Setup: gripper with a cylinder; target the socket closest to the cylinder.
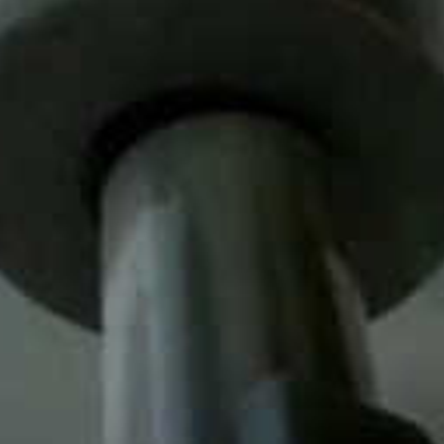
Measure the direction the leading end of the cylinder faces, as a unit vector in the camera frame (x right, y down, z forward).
[-0.12, -0.66, 0.74]

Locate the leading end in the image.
(221, 199)

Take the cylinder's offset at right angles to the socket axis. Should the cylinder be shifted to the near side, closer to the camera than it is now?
No

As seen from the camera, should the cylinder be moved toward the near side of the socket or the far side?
far

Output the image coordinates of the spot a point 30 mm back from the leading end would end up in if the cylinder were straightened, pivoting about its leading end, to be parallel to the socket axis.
(208, 374)

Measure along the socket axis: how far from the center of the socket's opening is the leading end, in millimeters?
3.9 mm

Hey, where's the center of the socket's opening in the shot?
(210, 188)

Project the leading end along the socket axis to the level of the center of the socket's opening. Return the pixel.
(222, 180)

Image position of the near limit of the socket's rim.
(218, 86)
